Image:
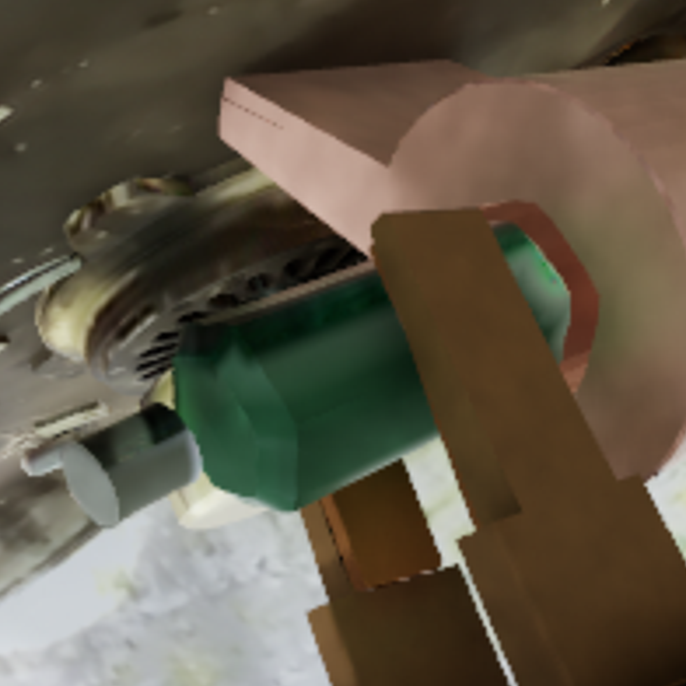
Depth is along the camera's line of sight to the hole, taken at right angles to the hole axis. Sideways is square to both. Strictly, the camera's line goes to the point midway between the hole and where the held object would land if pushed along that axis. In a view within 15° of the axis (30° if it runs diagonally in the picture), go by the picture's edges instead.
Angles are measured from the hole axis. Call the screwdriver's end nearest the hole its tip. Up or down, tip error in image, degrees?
Up 4.4°

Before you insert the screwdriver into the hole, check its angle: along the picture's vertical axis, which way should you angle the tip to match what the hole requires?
Down

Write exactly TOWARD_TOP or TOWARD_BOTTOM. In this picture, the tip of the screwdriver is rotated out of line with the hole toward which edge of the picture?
TOWARD_TOP

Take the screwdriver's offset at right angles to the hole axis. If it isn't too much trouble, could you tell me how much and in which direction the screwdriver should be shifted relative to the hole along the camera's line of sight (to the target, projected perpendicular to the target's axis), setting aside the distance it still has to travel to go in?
2.6 mm away from the camera
